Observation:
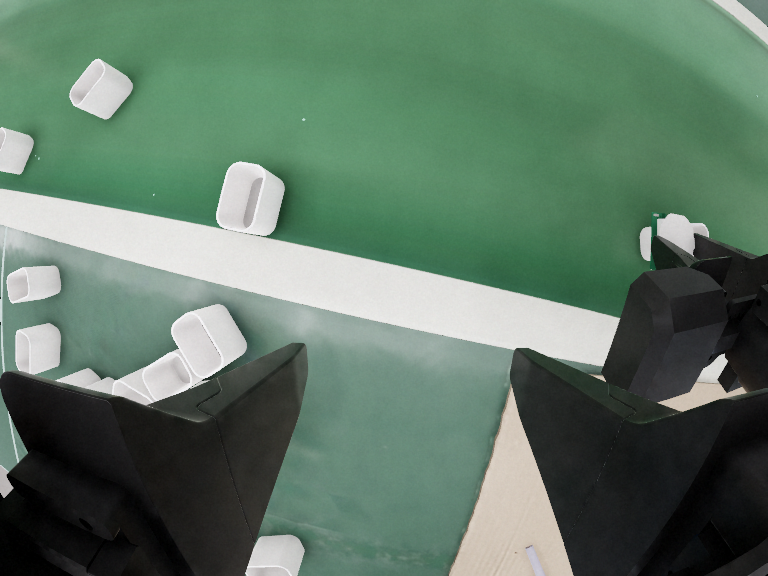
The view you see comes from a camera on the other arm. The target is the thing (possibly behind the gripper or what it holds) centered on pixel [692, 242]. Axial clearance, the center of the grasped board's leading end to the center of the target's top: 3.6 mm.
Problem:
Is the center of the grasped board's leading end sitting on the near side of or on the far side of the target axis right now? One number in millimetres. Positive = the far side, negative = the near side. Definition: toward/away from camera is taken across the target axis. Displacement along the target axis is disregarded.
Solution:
-28.5
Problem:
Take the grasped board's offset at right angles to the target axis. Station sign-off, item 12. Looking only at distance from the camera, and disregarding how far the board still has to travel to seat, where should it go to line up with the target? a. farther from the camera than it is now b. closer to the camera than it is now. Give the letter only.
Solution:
a
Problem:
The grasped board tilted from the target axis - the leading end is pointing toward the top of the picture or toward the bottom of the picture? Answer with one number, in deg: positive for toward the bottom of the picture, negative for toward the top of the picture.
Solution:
-1
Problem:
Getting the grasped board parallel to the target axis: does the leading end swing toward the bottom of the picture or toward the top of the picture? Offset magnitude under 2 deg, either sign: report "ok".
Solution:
ok
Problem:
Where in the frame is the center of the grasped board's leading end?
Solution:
[669, 242]
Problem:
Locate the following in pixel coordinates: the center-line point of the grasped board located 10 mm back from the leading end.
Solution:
[678, 242]
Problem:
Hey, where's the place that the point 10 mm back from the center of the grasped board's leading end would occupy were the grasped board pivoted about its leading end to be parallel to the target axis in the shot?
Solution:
[678, 242]
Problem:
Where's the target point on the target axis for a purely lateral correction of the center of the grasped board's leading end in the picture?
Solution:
[695, 242]
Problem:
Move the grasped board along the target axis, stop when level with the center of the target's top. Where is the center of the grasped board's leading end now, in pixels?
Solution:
[665, 242]
